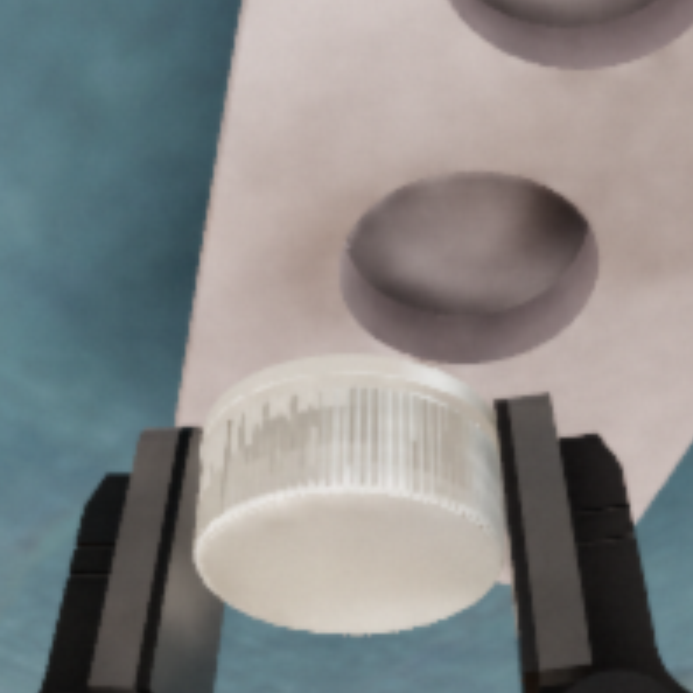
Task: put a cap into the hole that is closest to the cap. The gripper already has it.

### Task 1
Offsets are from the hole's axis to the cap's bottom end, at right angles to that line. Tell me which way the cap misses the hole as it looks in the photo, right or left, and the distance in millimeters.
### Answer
Left, 15.6 millimeters

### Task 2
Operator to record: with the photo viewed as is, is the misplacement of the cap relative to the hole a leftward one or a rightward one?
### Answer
Leftward

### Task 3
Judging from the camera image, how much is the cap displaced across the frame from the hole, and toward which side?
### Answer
15.6 mm toward the left

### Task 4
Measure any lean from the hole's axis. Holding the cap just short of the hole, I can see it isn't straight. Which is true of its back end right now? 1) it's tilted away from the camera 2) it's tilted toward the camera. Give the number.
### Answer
1
